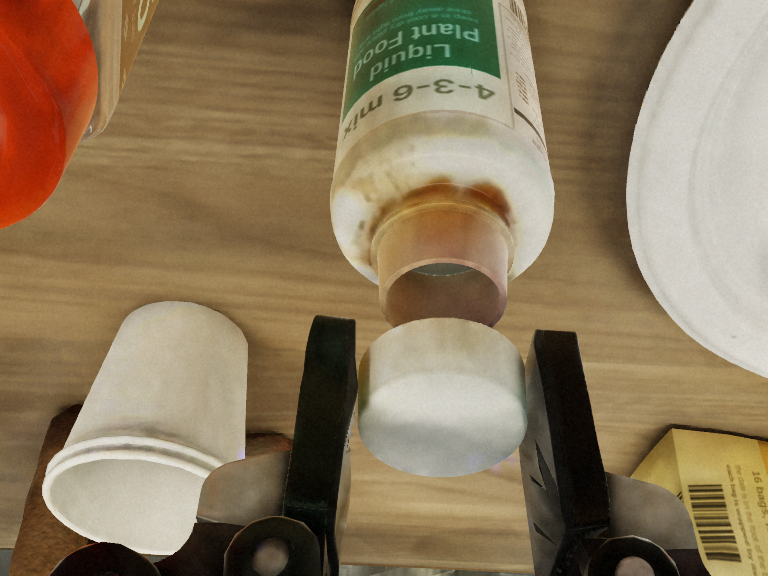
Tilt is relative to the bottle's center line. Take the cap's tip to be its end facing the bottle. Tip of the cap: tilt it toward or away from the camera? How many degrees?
Toward, 3°

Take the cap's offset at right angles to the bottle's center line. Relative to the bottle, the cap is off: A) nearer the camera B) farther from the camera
B
